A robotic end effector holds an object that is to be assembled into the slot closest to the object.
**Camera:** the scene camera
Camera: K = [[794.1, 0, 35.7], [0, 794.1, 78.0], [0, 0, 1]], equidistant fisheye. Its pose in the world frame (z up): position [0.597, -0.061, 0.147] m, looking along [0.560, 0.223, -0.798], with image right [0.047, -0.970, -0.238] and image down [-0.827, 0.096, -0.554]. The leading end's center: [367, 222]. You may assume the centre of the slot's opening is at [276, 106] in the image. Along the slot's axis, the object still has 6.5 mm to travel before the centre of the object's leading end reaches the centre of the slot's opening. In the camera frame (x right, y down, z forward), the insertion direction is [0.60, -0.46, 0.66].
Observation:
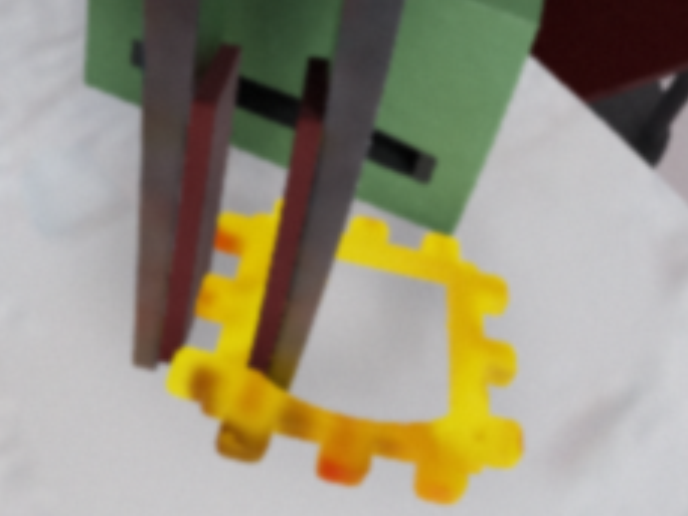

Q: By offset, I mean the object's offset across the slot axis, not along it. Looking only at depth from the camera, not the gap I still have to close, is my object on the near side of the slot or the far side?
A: It's on the far side.
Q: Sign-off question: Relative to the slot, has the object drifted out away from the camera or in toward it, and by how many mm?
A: Out away from the camera, 6 mm
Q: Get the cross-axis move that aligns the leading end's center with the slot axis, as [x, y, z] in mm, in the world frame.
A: [16.3, 17.8, 10.3]
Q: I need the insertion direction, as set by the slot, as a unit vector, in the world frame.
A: [0.78, -0.48, -0.41]
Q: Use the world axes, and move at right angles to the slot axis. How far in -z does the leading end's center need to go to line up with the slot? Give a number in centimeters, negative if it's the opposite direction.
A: -1.0
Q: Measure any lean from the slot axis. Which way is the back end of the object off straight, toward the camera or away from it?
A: Toward the camera, by 7.0°.
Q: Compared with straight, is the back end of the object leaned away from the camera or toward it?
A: Toward the camera
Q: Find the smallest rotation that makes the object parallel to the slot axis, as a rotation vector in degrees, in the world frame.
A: [-7, 0, -14]
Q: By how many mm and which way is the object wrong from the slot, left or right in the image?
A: 26 mm right
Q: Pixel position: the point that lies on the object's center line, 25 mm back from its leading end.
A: [361, 324]
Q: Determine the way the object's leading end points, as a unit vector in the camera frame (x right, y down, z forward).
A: [0.35, -0.49, 0.80]
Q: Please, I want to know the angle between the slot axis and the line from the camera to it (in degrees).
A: 38.1°
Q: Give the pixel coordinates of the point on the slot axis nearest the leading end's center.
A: [262, 124]
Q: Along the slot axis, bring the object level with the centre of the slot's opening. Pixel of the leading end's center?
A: [377, 201]
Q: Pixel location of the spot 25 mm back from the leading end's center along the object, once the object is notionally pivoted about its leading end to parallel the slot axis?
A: [318, 316]
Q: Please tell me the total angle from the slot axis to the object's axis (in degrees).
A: 16.2°
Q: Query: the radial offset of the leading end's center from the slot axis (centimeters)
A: 2.6 cm
